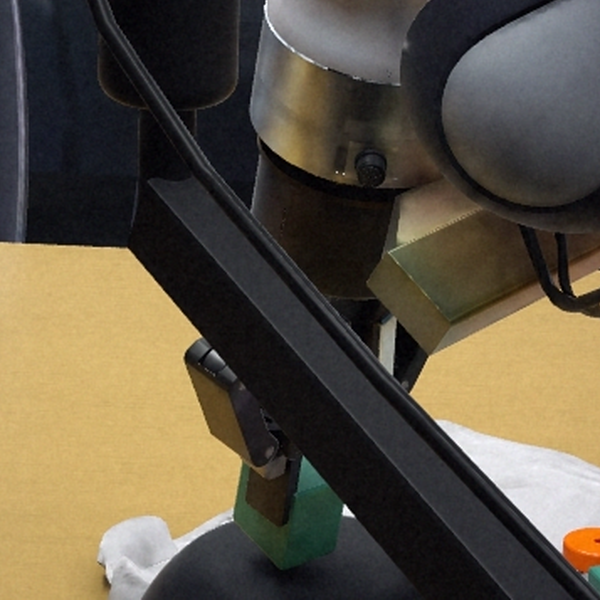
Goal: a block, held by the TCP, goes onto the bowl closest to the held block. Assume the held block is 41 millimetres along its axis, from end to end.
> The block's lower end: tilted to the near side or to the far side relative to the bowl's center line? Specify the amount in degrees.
17.7 degrees to the far side
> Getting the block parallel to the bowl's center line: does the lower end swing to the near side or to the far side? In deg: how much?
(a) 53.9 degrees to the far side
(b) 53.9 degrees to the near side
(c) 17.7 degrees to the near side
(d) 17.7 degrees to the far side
c
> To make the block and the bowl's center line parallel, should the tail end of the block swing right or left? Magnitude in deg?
7.0 degrees left
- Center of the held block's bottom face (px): [282, 536]
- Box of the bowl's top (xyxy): [202, 510, 417, 595]
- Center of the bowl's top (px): [310, 551]
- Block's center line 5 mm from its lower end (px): [284, 527]
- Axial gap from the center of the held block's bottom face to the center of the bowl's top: 0.0127 m
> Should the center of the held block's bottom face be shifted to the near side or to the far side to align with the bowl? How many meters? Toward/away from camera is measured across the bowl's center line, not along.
0.0143 m to the far side
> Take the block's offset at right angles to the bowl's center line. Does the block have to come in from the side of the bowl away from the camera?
No
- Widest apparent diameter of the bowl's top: 216 px
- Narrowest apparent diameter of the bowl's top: 85 px
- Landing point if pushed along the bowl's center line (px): [282, 564]
